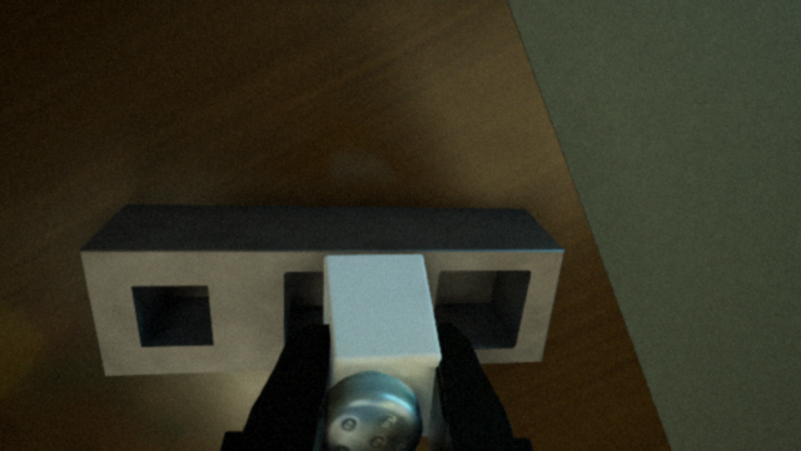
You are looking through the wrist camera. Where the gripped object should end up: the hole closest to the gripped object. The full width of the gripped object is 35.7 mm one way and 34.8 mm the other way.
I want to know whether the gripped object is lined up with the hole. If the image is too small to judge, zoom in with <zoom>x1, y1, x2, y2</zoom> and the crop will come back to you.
<zoom>210, 71, 590, 451</zoom>
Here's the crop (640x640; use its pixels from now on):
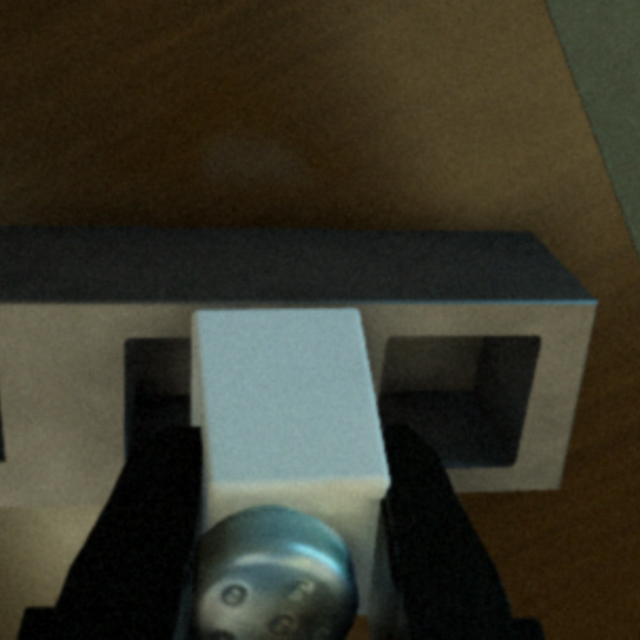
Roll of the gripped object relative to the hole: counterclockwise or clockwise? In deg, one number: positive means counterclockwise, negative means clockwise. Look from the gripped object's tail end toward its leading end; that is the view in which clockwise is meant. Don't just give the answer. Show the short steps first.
Across its leading end, its midline runs from (189, 380) to (354, 377)
Matched to the hole, that would run from (189, 379) to (354, 378)
So it's rolled about 1° counterclockwise
=> 1
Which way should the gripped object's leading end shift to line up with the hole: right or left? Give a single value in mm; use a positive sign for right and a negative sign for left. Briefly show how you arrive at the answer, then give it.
Leading end at (272, 379), hole at (207, 409)
Gap along the axis ≈ 1.0 mm
Pushed straight in, it lands at (272, 376)
Its miss has a component of 67.8 px right
Scale that way ≈ 4.61 px/mm
Offset = 67.8 / 4.61 = 14.7 mm
=> -14.7
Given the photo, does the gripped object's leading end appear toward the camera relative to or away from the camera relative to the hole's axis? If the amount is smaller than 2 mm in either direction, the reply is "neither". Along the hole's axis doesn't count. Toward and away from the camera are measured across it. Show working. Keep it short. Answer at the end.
Leading end at (272, 379), hole at (207, 409)
Gap along the axis ≈ 1.0 mm
Pushed straight in, it lands at (272, 376)
Its miss has a component of 26.5 px toward the camera
Scale that way ≈ 3.93 px/mm
Offset = 26.5 / 3.93 = 6.7 mm
=> Toward
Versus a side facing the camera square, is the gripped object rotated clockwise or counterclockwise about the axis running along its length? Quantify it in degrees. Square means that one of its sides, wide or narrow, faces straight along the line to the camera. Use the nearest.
6° clockwise
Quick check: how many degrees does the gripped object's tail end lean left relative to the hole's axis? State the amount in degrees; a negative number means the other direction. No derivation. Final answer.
1
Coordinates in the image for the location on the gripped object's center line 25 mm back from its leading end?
(279, 447)
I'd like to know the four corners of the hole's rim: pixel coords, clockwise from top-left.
(120, 337), (293, 336), (285, 473), (124, 478)
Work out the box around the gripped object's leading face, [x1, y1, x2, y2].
[187, 305, 358, 448]
